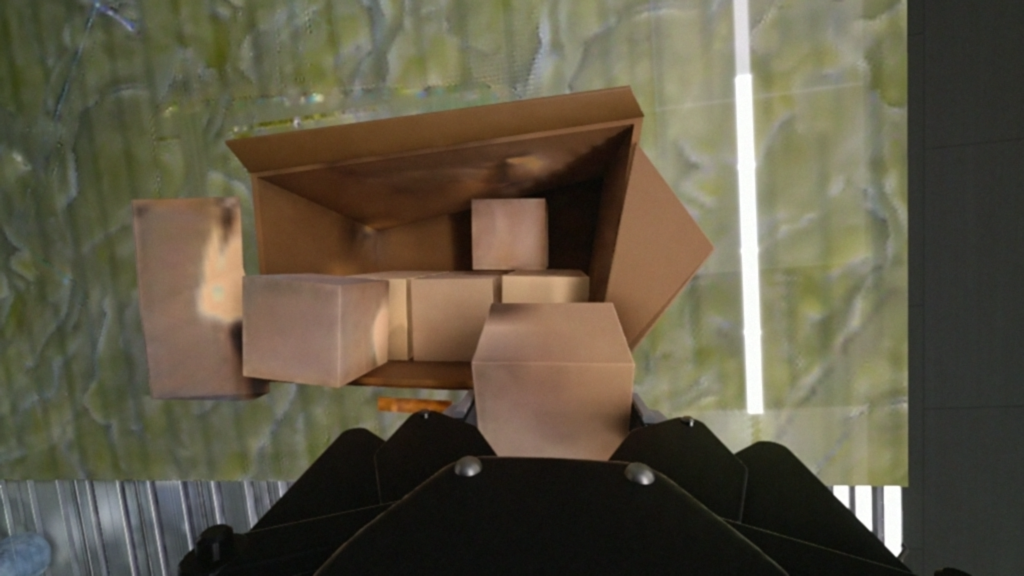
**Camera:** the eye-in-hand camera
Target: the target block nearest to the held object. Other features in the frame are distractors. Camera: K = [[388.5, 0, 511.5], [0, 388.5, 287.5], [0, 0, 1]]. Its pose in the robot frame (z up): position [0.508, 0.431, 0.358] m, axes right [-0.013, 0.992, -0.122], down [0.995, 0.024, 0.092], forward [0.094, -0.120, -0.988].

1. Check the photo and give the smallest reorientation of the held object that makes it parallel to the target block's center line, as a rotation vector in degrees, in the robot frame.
[2, -17, 0]
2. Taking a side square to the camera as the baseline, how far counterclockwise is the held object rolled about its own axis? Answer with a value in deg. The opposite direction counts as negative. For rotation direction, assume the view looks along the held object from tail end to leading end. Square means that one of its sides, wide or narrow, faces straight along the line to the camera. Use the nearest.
0.1
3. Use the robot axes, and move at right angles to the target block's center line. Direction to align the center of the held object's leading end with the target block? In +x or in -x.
-x
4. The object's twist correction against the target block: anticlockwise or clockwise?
The twist correction is clockwise.
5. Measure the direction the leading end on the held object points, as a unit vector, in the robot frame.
[-0.29, -0.03, -0.96]
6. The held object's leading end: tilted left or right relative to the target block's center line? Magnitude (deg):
left, 1.5°
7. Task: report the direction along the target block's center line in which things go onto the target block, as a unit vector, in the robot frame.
[0.00, 0.00, -1.00]
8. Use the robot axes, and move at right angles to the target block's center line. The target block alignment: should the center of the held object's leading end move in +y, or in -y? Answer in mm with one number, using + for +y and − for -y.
-6
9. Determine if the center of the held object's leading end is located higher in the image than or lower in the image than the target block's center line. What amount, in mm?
lower, 9 mm
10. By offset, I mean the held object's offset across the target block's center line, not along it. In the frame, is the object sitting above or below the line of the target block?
Below
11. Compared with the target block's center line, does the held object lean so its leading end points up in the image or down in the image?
up
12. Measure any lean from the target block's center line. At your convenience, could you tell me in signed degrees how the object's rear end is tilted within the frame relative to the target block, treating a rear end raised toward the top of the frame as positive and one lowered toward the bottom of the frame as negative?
-16.8°
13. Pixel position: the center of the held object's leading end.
[551, 352]
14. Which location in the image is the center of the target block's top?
[544, 319]
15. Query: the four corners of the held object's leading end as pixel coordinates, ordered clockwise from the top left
[491, 302], [612, 302], [607, 398], [497, 395]
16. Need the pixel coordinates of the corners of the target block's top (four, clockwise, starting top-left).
[502, 275], [588, 276], [585, 363], [501, 359]
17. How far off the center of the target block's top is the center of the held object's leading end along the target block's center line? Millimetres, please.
Unclear when looking along the axis: about 38 to 64 mm. A look from the side would help.
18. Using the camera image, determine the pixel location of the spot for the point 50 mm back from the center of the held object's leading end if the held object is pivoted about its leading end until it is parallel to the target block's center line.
[548, 383]
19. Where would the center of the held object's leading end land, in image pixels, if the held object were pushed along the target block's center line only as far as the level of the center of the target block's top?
[552, 333]
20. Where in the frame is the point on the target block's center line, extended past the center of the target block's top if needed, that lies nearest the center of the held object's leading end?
[540, 334]
